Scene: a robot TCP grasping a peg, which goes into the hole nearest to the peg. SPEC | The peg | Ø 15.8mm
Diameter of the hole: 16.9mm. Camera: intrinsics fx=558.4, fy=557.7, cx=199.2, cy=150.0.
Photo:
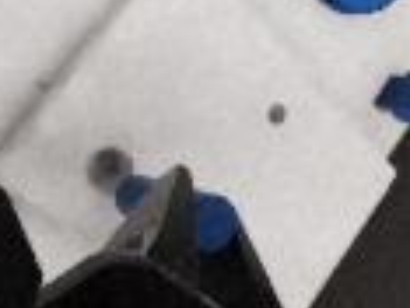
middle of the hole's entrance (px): (110, 171)
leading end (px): (136, 197)
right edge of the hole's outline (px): (133, 168)
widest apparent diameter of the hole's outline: 48 px
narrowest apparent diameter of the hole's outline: 44 px
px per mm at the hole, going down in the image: 2.7
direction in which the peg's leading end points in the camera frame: [-0.51, -0.07, 0.86]
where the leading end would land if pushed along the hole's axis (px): (122, 187)
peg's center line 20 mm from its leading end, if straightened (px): (160, 213)
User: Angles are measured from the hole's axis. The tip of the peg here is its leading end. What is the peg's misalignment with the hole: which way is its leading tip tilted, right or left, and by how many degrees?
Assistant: Left, 3 degrees
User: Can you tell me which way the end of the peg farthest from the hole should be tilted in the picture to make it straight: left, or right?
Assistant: Left
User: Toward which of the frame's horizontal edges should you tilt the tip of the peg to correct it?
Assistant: Toward the top edge
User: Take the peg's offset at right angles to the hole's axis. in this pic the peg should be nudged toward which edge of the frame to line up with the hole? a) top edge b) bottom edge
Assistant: a
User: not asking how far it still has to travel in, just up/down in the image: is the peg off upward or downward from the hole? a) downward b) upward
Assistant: a
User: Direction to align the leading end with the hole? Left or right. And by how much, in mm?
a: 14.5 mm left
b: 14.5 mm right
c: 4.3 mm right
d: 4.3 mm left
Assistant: d
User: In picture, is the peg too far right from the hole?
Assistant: Yes
